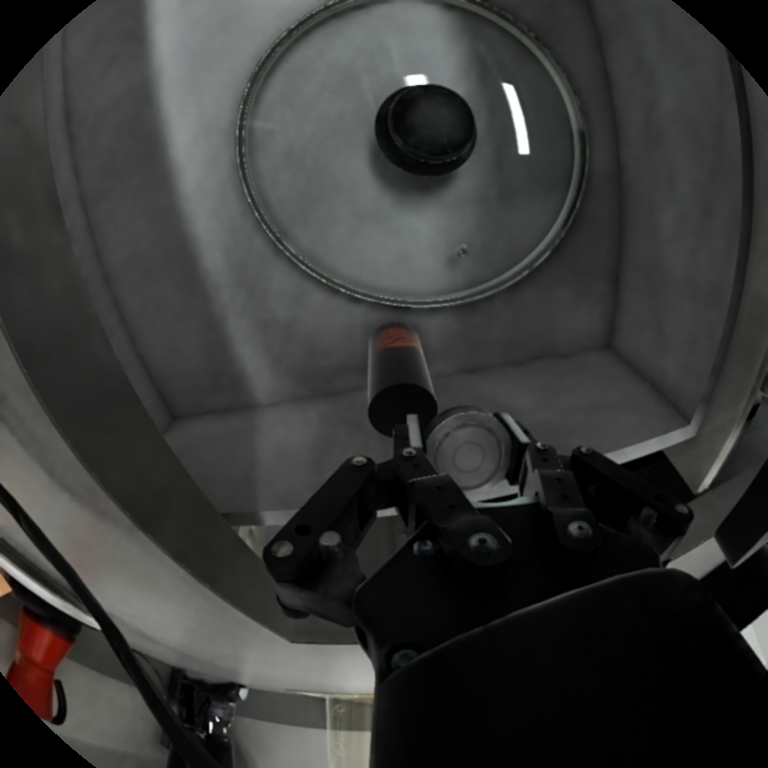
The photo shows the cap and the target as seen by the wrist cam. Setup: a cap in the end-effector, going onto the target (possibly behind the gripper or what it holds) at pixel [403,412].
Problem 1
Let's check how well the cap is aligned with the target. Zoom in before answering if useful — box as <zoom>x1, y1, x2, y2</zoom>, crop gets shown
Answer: <zoom>310, 280, 590, 560</zoom>
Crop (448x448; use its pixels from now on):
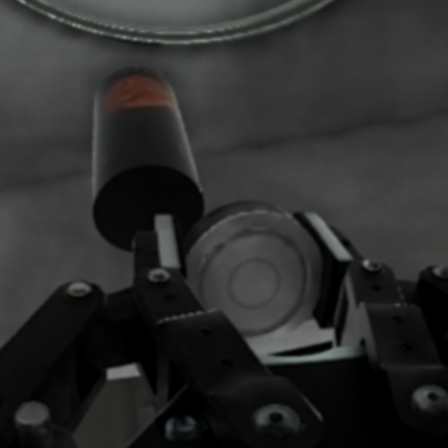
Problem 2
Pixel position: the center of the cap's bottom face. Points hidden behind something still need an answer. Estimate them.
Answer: [244, 267]
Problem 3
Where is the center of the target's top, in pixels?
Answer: [148, 212]
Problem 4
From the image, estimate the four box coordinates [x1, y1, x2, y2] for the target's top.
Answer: [92, 165, 205, 253]
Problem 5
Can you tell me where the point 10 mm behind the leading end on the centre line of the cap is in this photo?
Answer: [252, 280]
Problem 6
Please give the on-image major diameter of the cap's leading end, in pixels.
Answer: 137 px
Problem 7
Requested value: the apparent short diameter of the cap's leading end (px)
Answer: 123 px
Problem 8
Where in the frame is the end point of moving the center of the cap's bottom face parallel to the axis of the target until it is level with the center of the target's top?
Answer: [219, 188]
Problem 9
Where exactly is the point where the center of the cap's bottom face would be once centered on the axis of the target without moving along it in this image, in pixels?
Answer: [159, 294]
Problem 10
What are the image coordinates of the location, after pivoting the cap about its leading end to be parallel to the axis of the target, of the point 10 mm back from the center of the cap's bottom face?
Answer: [251, 292]
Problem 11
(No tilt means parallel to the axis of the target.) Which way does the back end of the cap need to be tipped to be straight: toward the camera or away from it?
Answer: The back end needs to be tipped away from the camera.
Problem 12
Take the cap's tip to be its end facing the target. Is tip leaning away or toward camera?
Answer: away
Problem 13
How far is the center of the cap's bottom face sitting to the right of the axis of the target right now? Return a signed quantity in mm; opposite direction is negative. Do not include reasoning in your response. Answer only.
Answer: +26.2
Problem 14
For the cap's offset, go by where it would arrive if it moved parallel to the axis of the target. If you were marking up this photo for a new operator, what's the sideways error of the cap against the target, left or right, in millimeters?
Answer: Right, 26.2 mm
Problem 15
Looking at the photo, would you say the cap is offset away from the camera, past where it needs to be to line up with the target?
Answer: No
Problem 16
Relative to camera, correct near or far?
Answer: Far
